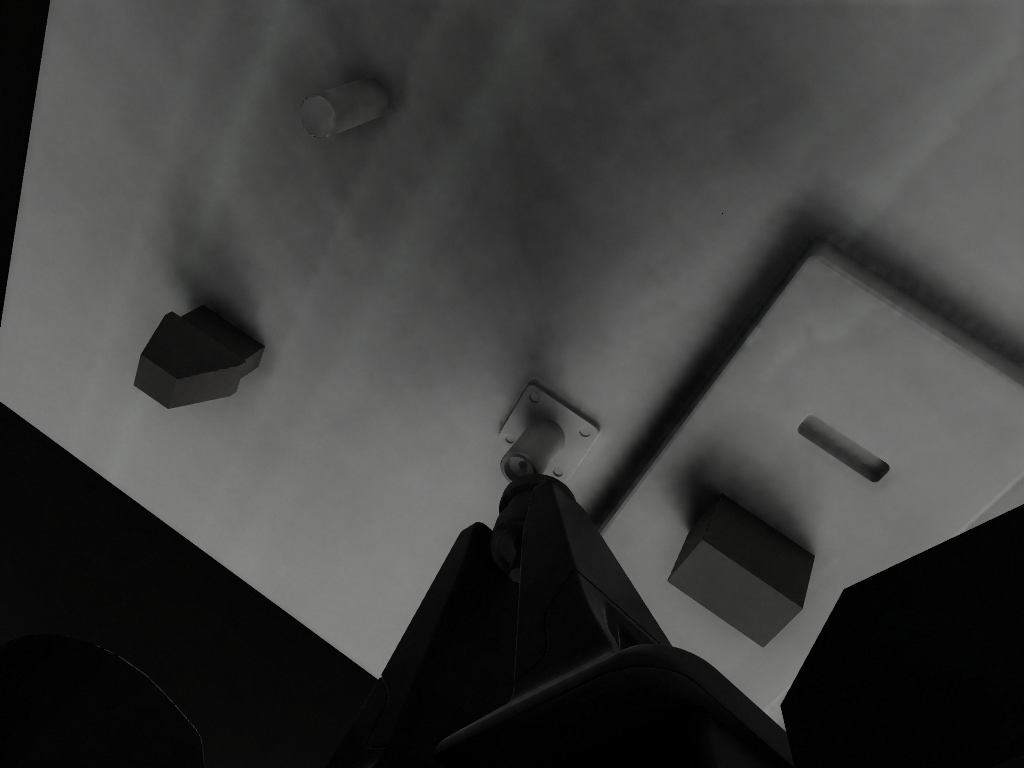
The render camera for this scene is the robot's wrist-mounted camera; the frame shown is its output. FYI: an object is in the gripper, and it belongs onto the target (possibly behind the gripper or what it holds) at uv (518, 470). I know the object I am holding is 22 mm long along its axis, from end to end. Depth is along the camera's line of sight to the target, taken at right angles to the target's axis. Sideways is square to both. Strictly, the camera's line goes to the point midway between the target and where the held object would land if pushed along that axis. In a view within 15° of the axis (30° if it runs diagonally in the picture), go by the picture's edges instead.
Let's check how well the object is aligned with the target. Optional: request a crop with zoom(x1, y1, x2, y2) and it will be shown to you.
zoom(440, 400, 640, 600)
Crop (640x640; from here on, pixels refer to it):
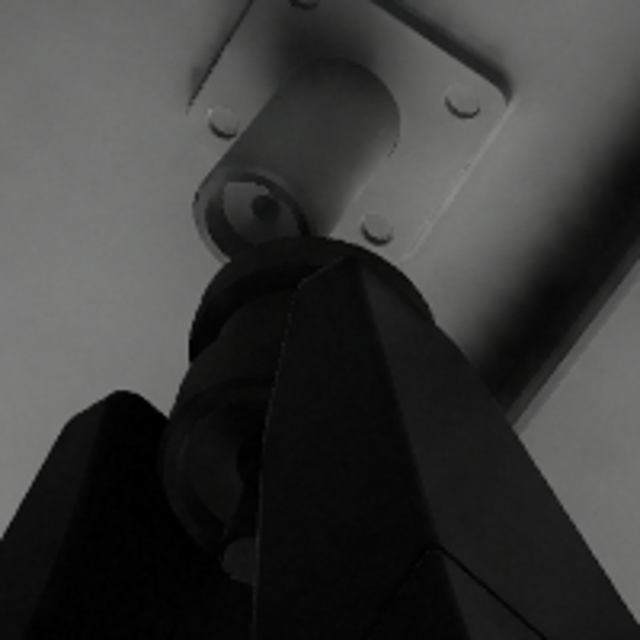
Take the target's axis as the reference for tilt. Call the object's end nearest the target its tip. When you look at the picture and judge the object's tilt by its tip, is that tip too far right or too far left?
The tip is too far left.
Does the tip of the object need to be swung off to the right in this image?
Yes.
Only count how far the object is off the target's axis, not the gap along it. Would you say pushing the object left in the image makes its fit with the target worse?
No
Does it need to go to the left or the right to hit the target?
left
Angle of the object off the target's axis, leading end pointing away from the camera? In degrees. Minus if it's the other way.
8
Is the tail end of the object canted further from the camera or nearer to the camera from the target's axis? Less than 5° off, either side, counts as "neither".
Nearer
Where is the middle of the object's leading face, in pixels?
(318, 337)
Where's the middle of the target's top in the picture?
(252, 226)
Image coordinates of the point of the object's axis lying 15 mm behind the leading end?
(275, 483)
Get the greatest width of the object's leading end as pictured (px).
247
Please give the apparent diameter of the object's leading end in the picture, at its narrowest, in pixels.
205
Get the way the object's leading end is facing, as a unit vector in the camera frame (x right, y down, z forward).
[0.19, -0.43, 0.88]
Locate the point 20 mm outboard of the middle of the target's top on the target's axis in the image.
(114, 404)
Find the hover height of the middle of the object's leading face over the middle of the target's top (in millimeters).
5
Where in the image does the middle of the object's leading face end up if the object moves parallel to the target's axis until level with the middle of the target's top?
(351, 291)
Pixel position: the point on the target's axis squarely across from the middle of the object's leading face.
(217, 271)
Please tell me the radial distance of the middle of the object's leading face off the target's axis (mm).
7
